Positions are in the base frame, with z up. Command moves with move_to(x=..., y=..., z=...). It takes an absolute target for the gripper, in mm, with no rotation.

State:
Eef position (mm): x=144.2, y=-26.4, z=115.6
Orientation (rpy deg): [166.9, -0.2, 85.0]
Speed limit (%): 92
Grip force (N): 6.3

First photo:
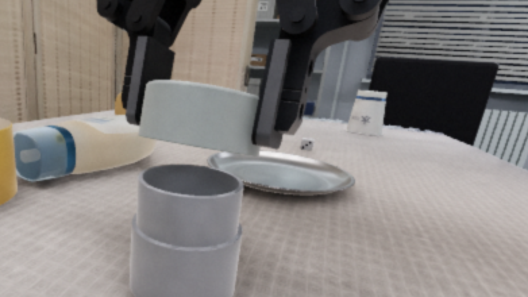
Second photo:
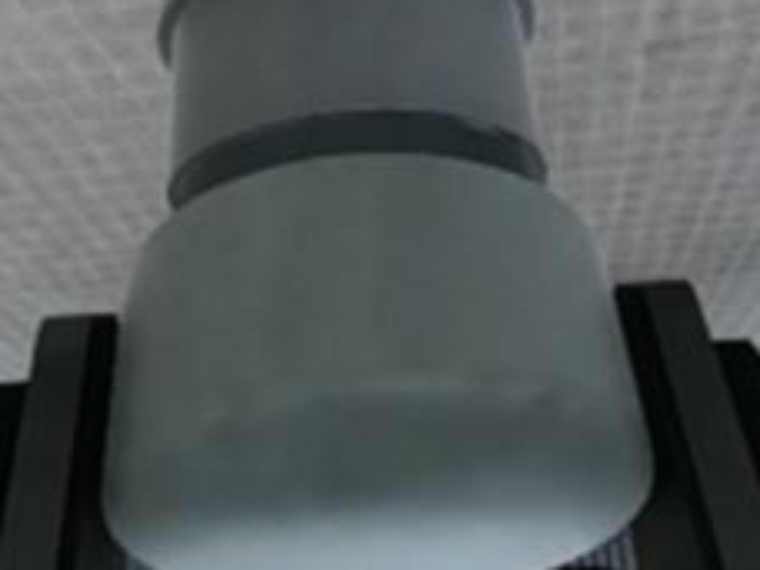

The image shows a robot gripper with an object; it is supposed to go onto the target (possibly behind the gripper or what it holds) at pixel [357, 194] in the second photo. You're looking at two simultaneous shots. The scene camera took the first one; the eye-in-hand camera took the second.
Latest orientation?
[166.9, -0.2, 85.0]
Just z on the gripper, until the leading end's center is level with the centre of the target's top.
move_to(x=144.2, y=-26.4, z=102.2)
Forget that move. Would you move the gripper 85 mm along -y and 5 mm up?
move_to(x=144.2, y=-111.4, z=120.6)
